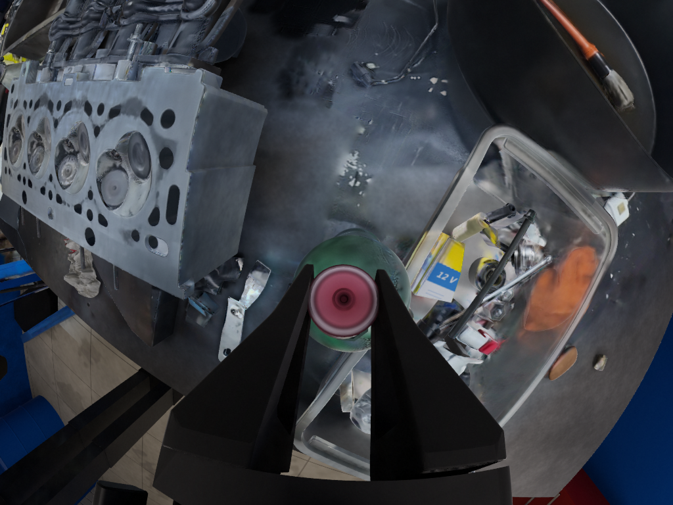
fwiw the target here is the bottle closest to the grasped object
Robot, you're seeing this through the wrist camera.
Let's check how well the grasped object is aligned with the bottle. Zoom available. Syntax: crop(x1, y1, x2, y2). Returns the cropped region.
crop(270, 210, 430, 370)
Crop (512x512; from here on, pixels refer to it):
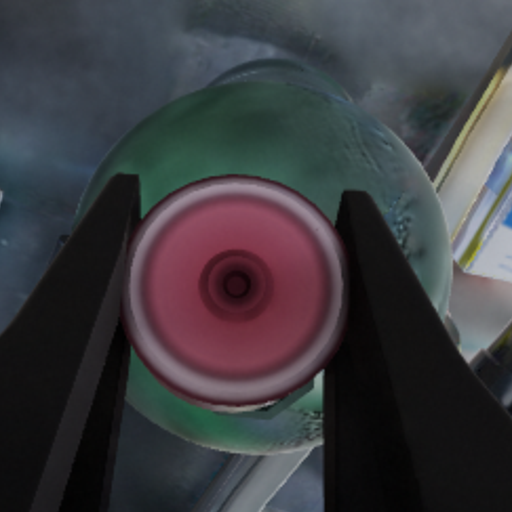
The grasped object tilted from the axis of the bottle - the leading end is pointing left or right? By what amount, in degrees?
Left, 1.2°
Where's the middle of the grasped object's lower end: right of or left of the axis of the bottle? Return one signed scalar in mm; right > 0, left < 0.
-3
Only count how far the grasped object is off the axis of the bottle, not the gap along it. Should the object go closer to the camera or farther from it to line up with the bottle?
Farther
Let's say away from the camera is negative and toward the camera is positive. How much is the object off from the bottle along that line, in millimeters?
+10 mm
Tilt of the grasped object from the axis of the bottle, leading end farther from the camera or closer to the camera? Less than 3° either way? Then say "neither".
Farther
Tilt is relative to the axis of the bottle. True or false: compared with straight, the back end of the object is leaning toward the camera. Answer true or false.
true
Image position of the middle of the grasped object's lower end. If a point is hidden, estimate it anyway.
[231, 311]
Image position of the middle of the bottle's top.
[249, 356]
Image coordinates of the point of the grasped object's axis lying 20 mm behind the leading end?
[236, 285]
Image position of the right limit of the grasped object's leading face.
[330, 326]
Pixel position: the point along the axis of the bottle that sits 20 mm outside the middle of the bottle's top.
[242, 412]
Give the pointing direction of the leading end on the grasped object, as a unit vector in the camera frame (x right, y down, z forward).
[-0.01, 0.32, 0.95]
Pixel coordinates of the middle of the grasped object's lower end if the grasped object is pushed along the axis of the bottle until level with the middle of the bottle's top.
[235, 288]
